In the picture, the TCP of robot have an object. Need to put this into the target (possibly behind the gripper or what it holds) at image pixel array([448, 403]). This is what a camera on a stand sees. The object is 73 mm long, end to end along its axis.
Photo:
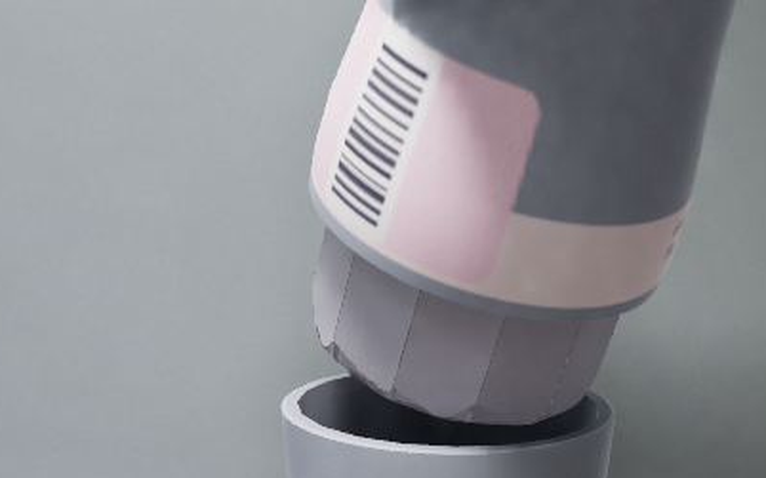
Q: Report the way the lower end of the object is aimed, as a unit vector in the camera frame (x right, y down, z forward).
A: [-0.24, 0.77, 0.58]
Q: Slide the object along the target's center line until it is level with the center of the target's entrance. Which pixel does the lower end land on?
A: (449, 403)
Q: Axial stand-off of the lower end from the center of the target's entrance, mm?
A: 11 mm
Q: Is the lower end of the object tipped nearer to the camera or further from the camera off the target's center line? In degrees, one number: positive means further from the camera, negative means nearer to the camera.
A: 19.6
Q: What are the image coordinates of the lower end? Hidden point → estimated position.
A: (451, 337)
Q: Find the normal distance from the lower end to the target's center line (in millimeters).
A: 0 mm
